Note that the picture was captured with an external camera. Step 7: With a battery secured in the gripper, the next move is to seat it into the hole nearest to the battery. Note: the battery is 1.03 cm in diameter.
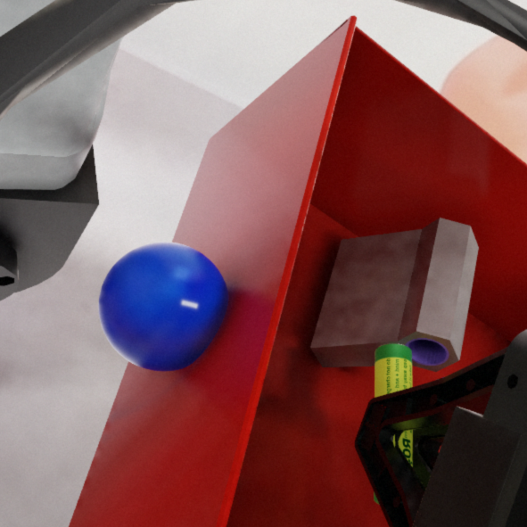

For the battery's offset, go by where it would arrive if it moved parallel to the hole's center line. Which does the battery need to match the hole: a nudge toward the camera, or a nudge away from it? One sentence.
It needs a nudge away from the camera.
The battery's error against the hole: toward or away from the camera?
Toward
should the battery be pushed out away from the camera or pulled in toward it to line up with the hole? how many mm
pushed out away from the camera, 1.4 mm
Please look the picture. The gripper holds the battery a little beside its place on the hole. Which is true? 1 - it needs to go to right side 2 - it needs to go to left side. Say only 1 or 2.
1
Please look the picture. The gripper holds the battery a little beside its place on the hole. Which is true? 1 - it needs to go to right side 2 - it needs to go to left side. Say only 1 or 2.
1
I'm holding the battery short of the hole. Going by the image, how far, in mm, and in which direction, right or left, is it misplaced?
9.3 mm, left
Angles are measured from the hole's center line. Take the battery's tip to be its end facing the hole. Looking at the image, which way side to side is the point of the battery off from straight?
Left
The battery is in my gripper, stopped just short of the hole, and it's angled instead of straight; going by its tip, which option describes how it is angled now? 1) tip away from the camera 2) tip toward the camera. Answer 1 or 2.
2
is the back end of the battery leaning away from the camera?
yes
